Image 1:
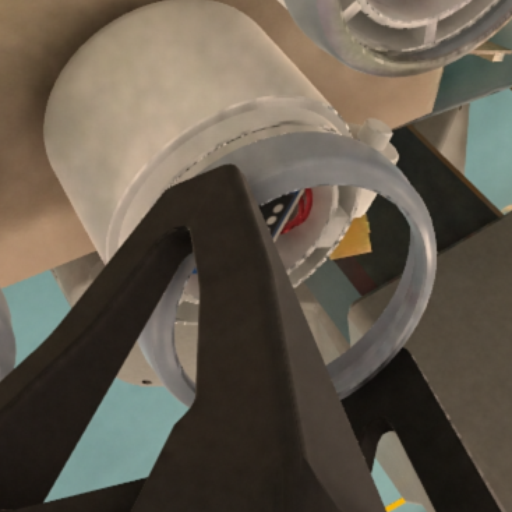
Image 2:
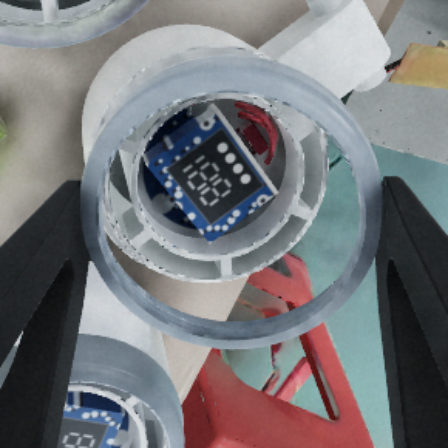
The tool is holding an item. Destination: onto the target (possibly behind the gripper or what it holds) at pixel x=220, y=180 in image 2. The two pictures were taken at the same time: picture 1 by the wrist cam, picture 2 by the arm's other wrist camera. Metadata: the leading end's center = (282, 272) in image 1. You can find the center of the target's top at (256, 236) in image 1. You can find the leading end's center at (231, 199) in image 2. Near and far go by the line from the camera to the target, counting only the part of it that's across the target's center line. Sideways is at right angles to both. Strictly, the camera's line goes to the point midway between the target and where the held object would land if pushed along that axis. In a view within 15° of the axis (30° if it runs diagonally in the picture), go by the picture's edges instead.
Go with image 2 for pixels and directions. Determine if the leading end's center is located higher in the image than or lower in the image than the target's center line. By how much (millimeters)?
Lower, 0.1 mm
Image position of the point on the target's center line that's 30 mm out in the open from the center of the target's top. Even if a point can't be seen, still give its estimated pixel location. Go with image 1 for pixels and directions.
(336, 347)
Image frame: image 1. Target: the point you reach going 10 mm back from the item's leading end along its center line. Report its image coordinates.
(303, 302)
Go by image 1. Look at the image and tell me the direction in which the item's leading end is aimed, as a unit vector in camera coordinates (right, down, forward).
[-0.38, -0.42, 0.82]
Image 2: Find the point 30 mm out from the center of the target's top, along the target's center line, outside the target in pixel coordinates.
(260, 241)
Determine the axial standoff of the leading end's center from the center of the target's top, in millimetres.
10.8 mm
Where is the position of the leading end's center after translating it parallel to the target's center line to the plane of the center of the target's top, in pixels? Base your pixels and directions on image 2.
(219, 181)
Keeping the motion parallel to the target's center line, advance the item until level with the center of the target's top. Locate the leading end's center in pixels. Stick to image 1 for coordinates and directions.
(255, 235)
